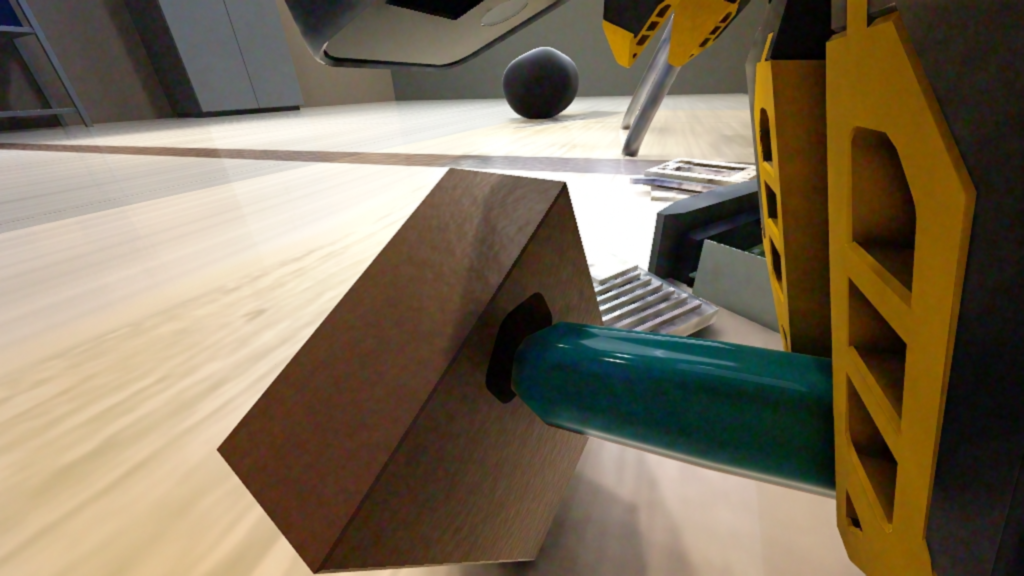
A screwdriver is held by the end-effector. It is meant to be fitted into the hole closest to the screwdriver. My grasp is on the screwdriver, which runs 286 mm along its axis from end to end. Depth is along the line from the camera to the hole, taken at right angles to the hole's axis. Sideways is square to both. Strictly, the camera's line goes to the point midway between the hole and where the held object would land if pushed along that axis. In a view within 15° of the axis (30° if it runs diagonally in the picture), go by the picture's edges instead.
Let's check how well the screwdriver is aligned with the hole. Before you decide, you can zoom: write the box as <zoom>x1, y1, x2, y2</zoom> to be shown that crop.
<zoom>280, 86, 770, 576</zoom>
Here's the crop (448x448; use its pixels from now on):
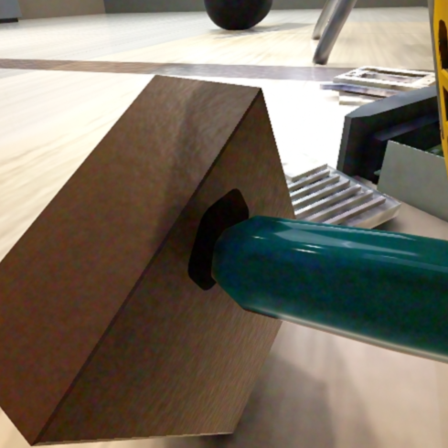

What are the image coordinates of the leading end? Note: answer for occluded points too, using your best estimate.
(218, 255)

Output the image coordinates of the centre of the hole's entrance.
(221, 239)

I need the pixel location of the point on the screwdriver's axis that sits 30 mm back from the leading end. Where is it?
(359, 283)

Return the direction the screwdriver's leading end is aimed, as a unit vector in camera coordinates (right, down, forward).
[-0.91, -0.10, 0.40]

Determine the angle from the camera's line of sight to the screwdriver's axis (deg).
69 degrees

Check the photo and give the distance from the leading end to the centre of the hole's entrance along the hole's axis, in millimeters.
1.6 mm

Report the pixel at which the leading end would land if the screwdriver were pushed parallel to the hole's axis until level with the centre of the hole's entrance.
(212, 253)

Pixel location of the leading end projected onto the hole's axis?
(227, 242)

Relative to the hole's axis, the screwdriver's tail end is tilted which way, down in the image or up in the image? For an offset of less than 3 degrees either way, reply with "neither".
up

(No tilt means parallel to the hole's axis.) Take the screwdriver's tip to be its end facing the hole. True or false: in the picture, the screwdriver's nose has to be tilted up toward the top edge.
True

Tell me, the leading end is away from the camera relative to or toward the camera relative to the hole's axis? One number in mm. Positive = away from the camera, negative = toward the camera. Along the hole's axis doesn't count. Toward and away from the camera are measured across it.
-1.6

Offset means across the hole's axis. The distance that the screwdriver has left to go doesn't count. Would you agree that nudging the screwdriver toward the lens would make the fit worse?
Yes

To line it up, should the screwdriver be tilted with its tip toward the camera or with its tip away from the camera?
Tilt it 5° with its tip away from the camera.

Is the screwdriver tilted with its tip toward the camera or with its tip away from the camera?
It's tilted 5° with its tip toward the camera.

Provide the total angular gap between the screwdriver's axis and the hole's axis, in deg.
13 degrees
